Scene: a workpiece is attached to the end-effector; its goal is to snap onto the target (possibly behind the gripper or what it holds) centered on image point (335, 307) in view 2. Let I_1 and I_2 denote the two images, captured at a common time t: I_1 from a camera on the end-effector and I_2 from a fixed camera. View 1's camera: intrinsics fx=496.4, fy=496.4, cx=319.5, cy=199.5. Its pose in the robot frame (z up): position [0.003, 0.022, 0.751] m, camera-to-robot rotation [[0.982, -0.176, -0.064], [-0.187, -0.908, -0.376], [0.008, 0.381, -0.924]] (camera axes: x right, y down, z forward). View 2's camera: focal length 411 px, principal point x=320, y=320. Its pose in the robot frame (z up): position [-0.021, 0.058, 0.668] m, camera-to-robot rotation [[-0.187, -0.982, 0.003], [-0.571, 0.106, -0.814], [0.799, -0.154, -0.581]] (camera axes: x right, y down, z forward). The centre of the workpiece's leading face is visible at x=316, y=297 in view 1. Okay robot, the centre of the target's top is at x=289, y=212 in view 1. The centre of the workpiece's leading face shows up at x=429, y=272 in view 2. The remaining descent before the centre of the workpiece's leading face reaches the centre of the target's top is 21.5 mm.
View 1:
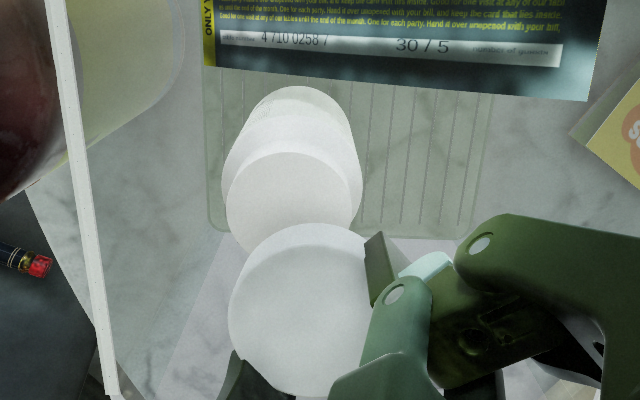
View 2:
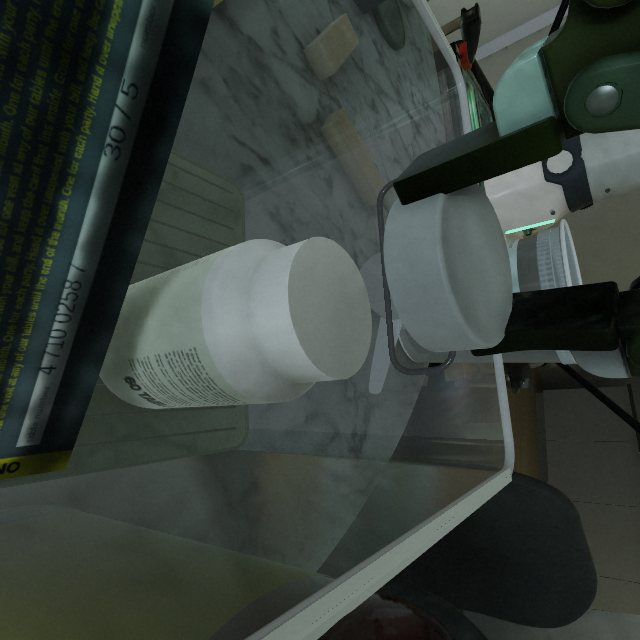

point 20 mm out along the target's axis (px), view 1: x=285, y=241
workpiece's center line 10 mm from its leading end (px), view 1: x=314, y=314
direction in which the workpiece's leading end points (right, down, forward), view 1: [0.03, -0.27, 0.96]
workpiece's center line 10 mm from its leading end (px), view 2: x=462, y=264
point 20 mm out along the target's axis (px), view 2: x=400, y=293
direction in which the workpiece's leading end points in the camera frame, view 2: [-0.73, 0.13, 0.67]
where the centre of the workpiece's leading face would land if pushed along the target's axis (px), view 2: x=365, y=286
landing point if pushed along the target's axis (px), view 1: x=316, y=261
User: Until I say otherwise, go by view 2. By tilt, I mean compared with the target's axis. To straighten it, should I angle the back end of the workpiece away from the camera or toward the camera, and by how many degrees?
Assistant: Away from the camera, 7 degrees
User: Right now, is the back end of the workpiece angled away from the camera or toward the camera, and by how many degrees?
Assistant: Toward the camera, 7 degrees
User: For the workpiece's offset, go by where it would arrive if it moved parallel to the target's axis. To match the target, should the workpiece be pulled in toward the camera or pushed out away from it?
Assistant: Pulled in
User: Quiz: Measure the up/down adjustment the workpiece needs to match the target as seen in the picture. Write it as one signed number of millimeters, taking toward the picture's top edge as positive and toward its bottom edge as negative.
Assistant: -4.1 mm
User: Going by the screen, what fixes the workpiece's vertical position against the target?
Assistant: Bring it lower
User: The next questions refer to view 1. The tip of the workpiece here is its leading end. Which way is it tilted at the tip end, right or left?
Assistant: right
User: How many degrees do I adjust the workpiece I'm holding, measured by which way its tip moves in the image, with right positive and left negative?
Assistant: -2°
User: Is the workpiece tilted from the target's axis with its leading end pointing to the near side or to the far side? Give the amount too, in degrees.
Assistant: 6° to the far side
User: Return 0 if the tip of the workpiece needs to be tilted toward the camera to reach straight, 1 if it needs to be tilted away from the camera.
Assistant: 0
